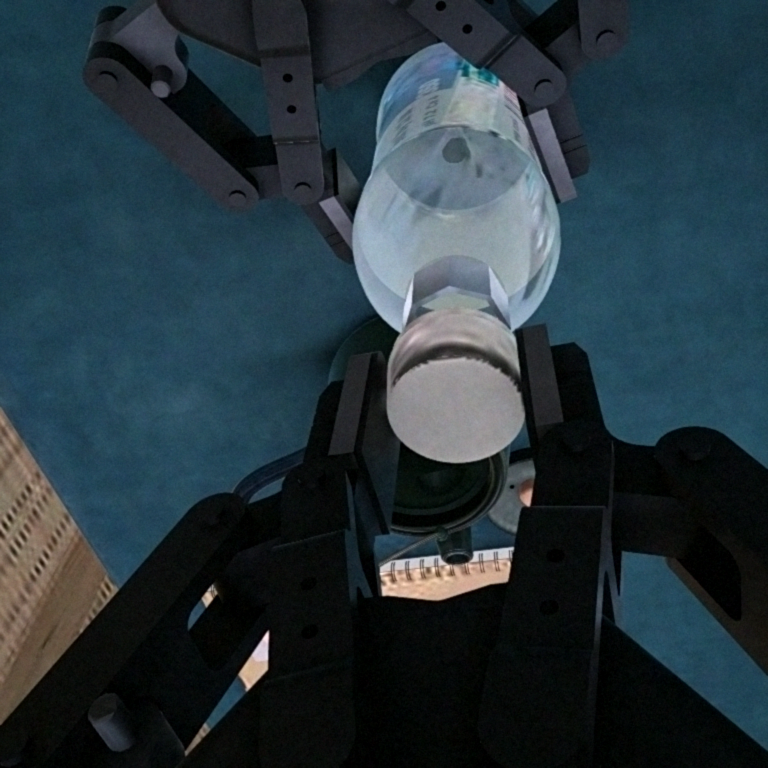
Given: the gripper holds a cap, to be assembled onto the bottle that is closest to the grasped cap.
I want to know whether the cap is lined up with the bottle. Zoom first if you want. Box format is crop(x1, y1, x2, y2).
crop(330, 220, 550, 440)
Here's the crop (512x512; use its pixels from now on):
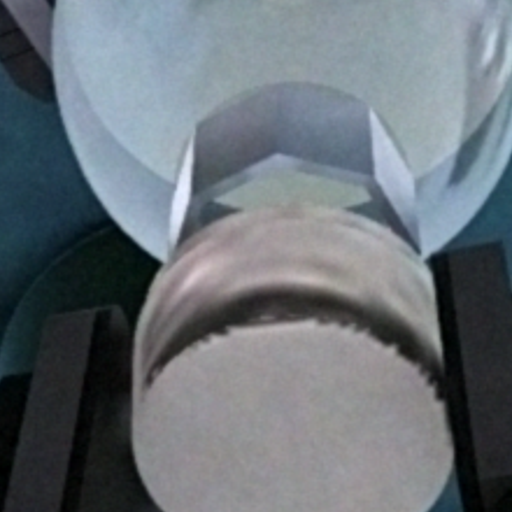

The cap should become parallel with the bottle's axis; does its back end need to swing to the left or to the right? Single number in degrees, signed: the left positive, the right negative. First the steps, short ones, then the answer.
Leading end at [293, 330]
10 mm back along its center line: [293, 390]
If it were straight, that would be at [293, 389]
The difference has a component of 0.5 px to the right
At about 10.54 px/mm, that's 0.5 / 10.54 = 0.0 mm
Its back end leans asin(0.0 / 10) = 0° that way
Answer: 0

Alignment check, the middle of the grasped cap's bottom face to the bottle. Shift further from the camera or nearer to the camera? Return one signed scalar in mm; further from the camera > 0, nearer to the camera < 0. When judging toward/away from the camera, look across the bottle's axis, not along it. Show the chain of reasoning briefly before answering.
Leading end at [293, 330], bottle at [292, 266]
Gap along the axis ≈ 5.8 mm
Pushed straight on, it lands at [293, 298]
Its miss has a component of 32.2 px further from the camera
Scale that way ≈ 8.34 px/mm
Offset = 32.2 / 8.34 = 3.9 mm
Answer: -3.9

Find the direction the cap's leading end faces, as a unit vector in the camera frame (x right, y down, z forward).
[0.06, -0.59, 0.80]

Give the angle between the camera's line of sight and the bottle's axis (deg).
32°
